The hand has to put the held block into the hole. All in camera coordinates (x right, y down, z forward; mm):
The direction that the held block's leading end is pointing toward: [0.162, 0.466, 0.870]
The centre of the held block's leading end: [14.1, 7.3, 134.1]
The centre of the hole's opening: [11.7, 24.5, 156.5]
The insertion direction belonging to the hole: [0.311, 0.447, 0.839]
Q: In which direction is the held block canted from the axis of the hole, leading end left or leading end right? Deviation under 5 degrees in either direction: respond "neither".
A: left
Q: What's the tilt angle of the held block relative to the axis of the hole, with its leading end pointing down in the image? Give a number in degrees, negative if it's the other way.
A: 0.1
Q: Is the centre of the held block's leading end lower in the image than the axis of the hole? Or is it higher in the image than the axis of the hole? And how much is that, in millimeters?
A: higher, 5 mm
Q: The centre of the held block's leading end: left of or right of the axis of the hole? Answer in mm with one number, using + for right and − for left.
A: 11
